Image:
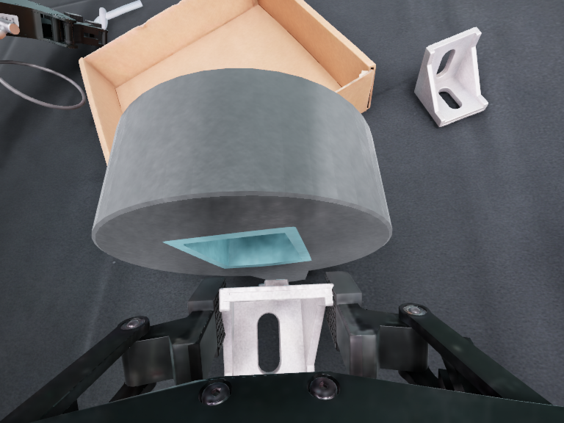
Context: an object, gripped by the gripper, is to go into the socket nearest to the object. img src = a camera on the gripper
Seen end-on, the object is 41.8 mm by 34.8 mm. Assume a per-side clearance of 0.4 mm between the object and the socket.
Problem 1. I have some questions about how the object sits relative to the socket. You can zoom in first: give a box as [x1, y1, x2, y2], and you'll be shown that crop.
[100, 130, 380, 410]
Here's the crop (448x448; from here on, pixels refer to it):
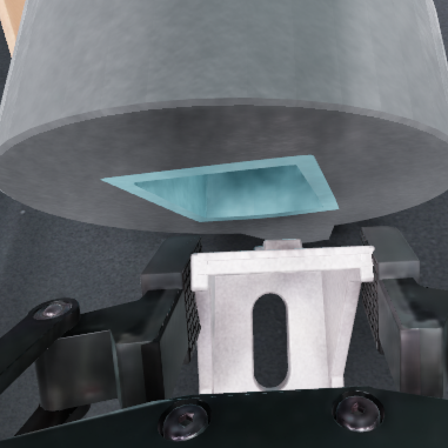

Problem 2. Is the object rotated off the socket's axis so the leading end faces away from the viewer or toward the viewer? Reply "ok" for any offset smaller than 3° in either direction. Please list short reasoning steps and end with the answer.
If it were straight, the object would be seen about 82° from end-on
It's seen about 88° from end-on
Its back end leans 88 - 82 = 6° away from the viewer, so its leading end points toward the viewer
Final answer: toward

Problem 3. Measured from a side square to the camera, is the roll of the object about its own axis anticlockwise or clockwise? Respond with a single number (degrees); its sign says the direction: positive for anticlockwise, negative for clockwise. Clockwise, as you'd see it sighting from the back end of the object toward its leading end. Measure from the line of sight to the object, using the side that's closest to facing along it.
-6

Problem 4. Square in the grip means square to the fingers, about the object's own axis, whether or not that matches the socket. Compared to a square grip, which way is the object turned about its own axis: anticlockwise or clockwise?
clockwise

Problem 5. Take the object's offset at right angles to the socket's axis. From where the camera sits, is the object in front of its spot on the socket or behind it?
in front

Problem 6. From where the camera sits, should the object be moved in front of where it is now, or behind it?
behind

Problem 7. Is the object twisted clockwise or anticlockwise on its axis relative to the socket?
clockwise

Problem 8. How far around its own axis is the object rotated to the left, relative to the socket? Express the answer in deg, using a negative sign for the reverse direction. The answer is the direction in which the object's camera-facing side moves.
-20

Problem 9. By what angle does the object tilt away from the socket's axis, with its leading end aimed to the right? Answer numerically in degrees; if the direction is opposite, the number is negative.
0
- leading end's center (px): [274, 243]
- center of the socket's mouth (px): [242, 197]
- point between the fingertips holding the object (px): [282, 276]
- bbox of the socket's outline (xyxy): [129, 164, 325, 219]
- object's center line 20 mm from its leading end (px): [277, 336]
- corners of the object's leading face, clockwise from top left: [253, 246], [263, 239], [302, 238], [281, 245]
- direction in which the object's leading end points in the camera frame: [-0.05, -0.96, 0.29]
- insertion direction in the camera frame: [-0.05, -0.92, 0.39]
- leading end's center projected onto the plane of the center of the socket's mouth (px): [272, 194]
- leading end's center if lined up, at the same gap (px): [242, 245]
